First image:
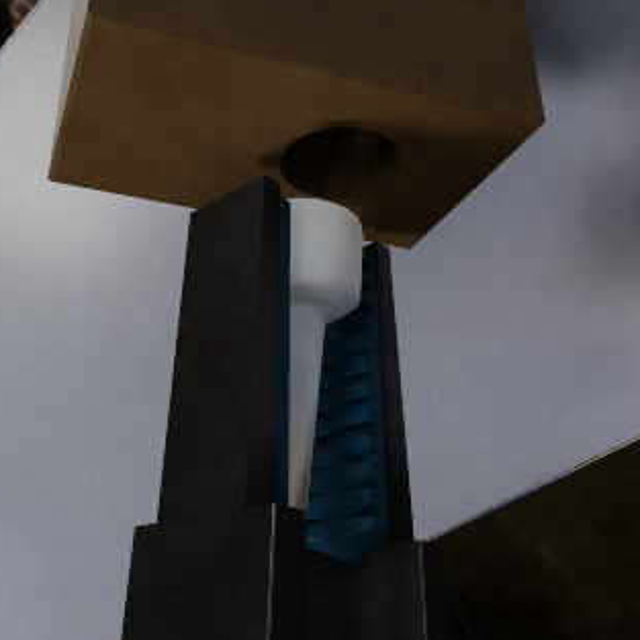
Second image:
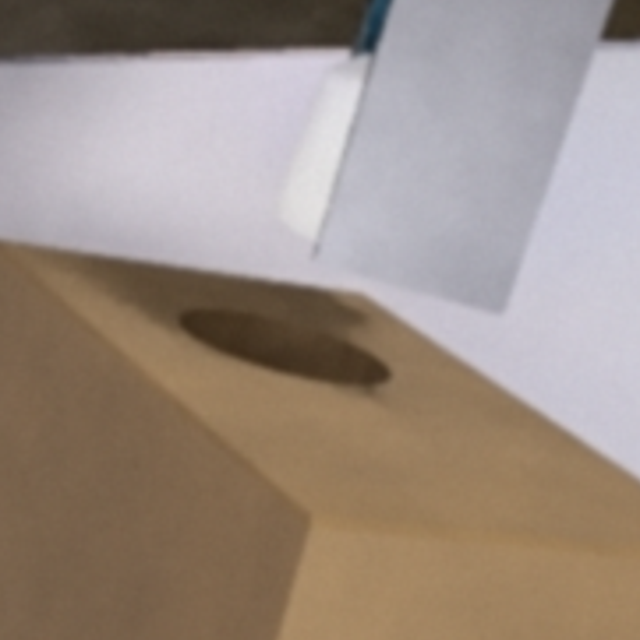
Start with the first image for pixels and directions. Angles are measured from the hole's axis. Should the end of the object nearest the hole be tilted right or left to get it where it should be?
left
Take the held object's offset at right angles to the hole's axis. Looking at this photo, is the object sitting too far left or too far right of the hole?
It's sitting too far left.
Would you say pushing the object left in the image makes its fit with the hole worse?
Yes
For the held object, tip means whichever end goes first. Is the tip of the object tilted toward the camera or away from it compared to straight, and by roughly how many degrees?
Toward the camera, 3°
